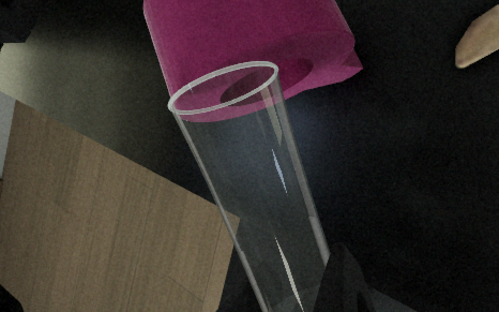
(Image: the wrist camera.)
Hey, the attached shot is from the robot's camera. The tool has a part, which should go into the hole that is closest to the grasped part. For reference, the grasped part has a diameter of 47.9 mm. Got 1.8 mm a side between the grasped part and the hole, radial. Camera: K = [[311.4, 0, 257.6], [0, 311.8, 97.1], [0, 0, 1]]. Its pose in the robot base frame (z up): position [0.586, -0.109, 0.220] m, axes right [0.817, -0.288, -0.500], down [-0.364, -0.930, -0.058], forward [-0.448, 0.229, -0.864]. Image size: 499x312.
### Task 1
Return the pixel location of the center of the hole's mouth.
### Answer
x=267, y=84
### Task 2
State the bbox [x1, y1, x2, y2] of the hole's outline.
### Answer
[219, 58, 314, 106]
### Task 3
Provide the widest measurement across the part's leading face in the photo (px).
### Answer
117
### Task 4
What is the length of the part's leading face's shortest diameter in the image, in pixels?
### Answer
34
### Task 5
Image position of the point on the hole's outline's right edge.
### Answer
x=313, y=66
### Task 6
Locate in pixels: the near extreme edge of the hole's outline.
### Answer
x=264, y=67
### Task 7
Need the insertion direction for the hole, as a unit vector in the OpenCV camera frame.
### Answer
[-0.36, -0.89, 0.27]
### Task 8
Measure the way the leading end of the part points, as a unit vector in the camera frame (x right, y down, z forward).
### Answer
[-0.36, -0.91, 0.23]
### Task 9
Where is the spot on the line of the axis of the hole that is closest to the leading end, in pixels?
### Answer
x=270, y=91
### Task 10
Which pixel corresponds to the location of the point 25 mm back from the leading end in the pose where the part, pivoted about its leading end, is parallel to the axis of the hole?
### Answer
x=245, y=144
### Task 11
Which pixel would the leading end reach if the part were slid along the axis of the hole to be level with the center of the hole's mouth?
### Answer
x=221, y=80
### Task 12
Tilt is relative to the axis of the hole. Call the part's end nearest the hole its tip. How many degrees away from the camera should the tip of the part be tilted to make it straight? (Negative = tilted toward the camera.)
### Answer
3°
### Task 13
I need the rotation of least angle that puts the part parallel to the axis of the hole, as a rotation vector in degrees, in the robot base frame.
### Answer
[-2, 0, 2]
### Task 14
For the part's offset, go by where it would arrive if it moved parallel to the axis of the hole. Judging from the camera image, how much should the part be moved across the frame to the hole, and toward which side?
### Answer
19.1 mm toward the right
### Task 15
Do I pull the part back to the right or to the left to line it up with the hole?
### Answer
right
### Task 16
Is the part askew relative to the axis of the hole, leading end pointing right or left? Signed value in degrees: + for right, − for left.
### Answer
0
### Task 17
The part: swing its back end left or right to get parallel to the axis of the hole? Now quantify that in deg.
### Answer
0°
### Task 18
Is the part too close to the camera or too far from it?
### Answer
Too close
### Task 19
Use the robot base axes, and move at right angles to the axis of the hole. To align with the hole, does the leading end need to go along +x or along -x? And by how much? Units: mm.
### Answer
3.3 mm +x
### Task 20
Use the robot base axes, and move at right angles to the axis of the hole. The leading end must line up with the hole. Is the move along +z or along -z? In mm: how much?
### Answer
35.4 mm -z
